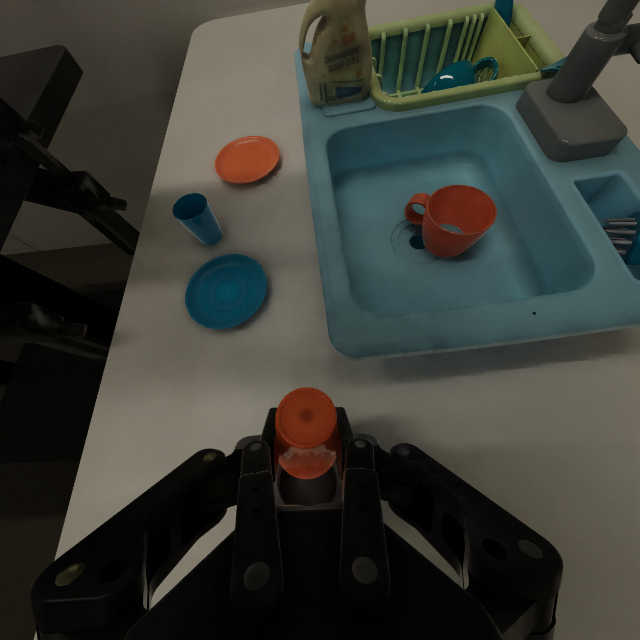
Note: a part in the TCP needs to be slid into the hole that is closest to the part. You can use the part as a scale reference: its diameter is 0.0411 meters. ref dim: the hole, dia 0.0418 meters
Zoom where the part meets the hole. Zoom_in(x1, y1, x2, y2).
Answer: zoom_in(180, 340, 380, 540)
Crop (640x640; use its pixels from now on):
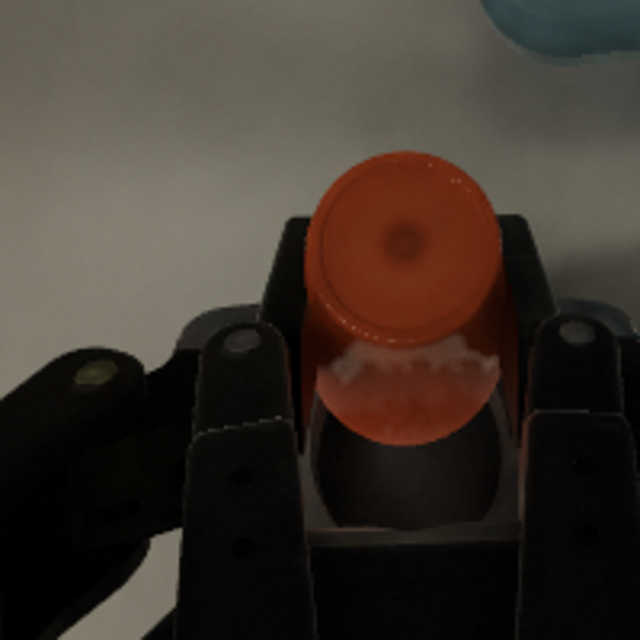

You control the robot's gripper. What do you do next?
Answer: Shift the part 1 mm right and 15 mm down in the image. Then push it straight in.

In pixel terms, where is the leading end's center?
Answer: (406, 329)

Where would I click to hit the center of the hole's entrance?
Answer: (409, 436)

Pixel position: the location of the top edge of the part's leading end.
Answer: (409, 228)

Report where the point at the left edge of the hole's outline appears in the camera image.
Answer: (310, 435)

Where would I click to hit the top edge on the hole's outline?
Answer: (412, 330)

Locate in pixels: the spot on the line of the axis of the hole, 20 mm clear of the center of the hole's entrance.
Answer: (408, 415)

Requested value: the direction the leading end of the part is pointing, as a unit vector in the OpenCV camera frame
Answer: [-0.03, 0.63, 0.78]

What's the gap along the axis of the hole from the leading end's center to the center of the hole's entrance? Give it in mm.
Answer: Hard to tell when looking along the axis: probably 9 to 30 mm. A side view would settle it.

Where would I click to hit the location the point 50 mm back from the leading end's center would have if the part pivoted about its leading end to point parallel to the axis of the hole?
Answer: (404, 236)

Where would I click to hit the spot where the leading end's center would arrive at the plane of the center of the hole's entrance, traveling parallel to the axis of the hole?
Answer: (407, 357)
